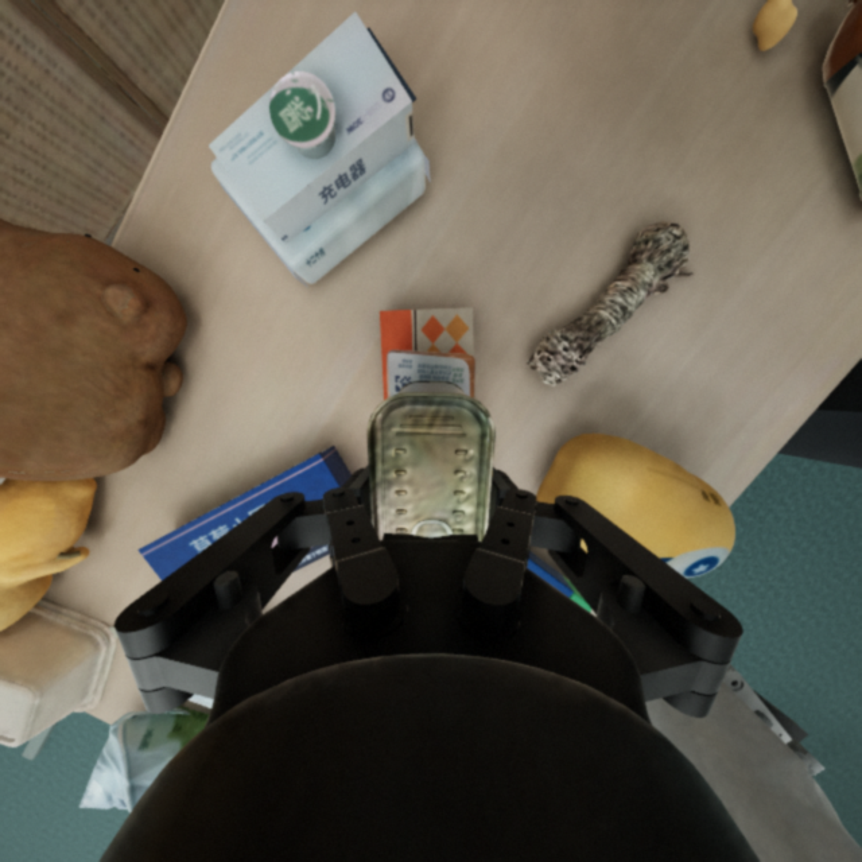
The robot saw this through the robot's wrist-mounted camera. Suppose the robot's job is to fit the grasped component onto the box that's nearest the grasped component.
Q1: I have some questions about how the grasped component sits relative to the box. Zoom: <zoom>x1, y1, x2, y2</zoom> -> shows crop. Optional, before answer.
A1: <zoom>190, 200, 610, 620</zoom>
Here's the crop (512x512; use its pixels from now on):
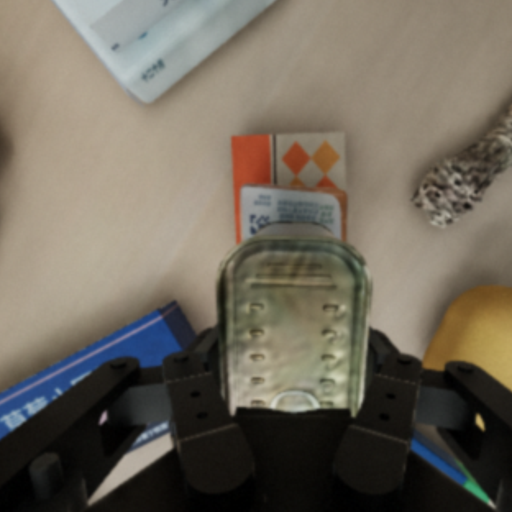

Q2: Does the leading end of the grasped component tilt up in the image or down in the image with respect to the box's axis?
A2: Up

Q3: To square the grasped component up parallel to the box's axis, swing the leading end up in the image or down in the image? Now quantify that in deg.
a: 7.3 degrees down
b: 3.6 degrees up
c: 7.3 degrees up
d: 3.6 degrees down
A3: a

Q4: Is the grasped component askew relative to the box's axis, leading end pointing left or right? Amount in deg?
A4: 0.1 degrees right

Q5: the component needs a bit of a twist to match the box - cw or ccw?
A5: ccw

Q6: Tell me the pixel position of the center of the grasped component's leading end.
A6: (293, 299)

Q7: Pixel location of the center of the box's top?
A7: (292, 285)

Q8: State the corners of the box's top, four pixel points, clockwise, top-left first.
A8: (227, 135), (347, 130), (350, 417), (245, 420)

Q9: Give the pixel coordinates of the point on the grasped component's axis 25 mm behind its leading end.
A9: (293, 313)

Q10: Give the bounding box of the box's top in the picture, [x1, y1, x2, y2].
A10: [227, 130, 350, 420]

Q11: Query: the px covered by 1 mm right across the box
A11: 1.2

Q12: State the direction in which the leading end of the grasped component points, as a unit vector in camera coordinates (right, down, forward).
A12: [0.00, -0.27, 0.96]

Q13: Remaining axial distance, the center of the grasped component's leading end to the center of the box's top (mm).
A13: Unclear when looking along the axis: roughly 47 to 74 mm. A look from the side would settle it.

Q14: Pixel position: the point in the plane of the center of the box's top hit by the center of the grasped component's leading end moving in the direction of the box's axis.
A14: (293, 284)

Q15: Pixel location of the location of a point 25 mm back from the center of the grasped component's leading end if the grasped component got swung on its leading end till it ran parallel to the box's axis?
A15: (293, 308)
